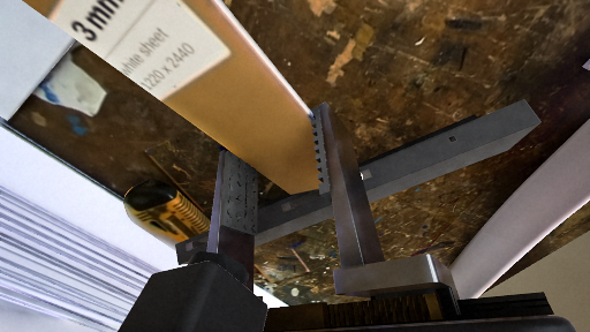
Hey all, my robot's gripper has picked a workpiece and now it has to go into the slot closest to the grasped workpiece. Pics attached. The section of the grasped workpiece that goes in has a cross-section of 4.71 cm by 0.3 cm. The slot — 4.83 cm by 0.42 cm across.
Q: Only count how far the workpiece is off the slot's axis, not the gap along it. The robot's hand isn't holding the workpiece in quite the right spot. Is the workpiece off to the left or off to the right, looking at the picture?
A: It's off to the right.

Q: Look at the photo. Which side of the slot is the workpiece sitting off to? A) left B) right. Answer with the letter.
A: B

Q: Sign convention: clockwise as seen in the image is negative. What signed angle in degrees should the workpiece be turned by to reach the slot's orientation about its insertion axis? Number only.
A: 15.4

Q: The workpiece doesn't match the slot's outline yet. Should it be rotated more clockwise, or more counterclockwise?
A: It should be rotated more counterclockwise.

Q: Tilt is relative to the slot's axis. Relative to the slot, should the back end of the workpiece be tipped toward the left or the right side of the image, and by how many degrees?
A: Toward the right side, 13.6 degrees

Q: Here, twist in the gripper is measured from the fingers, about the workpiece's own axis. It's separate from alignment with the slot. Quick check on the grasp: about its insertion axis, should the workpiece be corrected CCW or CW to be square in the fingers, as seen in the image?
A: CCW

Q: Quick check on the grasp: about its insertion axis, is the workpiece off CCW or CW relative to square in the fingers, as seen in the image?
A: CW

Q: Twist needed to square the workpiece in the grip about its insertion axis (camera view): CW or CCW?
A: CCW

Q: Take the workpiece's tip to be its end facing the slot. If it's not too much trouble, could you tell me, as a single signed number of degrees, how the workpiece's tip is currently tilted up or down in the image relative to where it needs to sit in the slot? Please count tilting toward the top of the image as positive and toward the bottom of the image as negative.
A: -16.2°
